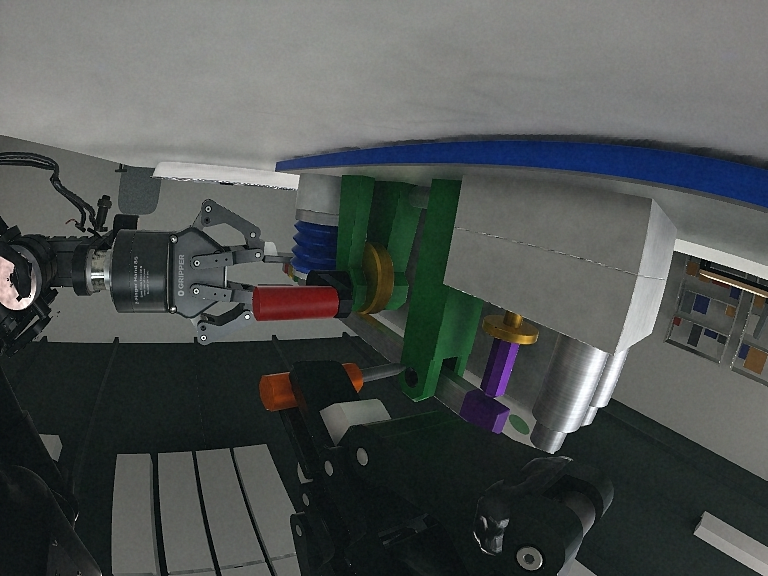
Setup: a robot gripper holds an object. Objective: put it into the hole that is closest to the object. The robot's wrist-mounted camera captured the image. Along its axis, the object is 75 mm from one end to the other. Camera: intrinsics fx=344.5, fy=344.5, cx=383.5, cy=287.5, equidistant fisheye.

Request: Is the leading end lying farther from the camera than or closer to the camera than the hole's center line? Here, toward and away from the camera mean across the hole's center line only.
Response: farther
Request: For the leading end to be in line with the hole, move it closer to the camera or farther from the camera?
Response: closer
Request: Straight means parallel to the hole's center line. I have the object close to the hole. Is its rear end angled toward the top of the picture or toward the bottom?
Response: Bottom
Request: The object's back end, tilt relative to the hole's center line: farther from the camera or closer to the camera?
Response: closer
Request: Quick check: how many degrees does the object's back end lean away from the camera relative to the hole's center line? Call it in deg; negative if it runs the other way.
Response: -9
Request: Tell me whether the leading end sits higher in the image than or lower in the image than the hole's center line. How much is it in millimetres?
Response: higher, 6 mm
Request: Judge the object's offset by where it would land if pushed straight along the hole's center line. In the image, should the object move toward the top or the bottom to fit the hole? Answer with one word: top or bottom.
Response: bottom
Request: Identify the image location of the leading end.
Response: x=403, y=366
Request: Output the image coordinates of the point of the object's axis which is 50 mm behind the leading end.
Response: x=321, y=383
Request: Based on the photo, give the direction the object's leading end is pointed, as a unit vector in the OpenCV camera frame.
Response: [0.71, 0.01, 0.70]
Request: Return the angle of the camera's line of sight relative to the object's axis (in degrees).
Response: 43°
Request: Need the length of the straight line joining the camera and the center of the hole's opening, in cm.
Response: 17.4 cm
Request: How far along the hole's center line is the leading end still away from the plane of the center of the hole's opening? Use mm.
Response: 1 mm
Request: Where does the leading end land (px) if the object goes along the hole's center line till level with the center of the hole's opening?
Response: x=405, y=366
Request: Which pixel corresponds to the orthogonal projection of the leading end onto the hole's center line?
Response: x=409, y=377
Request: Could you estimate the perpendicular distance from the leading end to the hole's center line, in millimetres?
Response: 7 mm
